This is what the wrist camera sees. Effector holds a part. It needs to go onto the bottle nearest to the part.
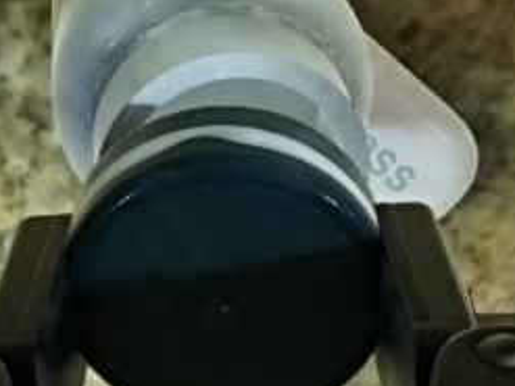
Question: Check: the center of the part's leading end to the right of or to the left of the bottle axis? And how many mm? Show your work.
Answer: Leading end at [224, 241], bottle at [234, 179]
Gap along the axis ≈ 10.8 mm
Pushed straight on, it lands at [215, 197]
Its miss has a component of 22.2 px to the left
Scale that way ≈ 7.21 px/mm
Offset = 22.2 / 7.21 = 3.1 mm
=> 3.1 mm left
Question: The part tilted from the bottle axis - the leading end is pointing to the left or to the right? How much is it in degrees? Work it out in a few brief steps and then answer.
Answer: Leading end at [224, 241]
10 mm back along its center line: [224, 285]
If it were straight, that would be at [233, 286]
The difference has a component of 8.8 px to the left
At about 8.08 px/mm, that's 8.8 / 8.08 = 1.1 mm
Its tail end leans asin(1.1 / 10) = 6° that way, so its leading end points to the right
=> 6° right
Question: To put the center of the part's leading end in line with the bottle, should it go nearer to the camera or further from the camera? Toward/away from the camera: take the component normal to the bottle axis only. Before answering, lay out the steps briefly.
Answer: Leading end at [224, 241], bottle at [234, 179]
Gap along the axis ≈ 10.8 mm
Pushed straight on, it lands at [215, 197]
Its miss has a component of 13.8 px further from the camera
Scale that way ≈ 6.09 px/mm
Offset = 13.8 / 6.09 = 2.3 mm
=> Nearer
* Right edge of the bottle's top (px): [371, 149]
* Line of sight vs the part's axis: 34°
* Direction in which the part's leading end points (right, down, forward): [0.06, -0.50, 0.87]
